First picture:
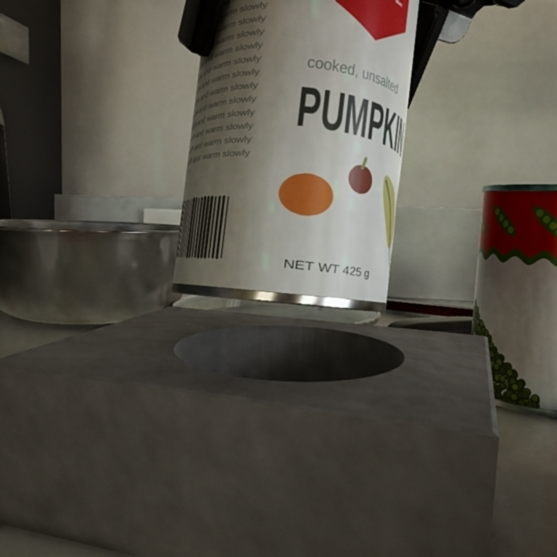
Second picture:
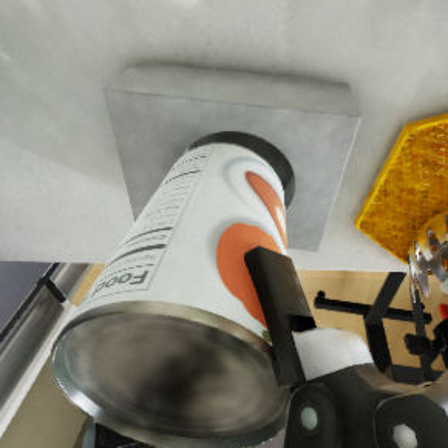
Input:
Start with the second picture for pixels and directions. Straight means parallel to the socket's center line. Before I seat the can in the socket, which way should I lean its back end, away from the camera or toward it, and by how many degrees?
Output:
Away from the camera, by 10 degrees.
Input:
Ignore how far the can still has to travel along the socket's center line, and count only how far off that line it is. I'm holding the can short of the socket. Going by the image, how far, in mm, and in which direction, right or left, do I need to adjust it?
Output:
4.8 mm, right
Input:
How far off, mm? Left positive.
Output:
4.8 mm
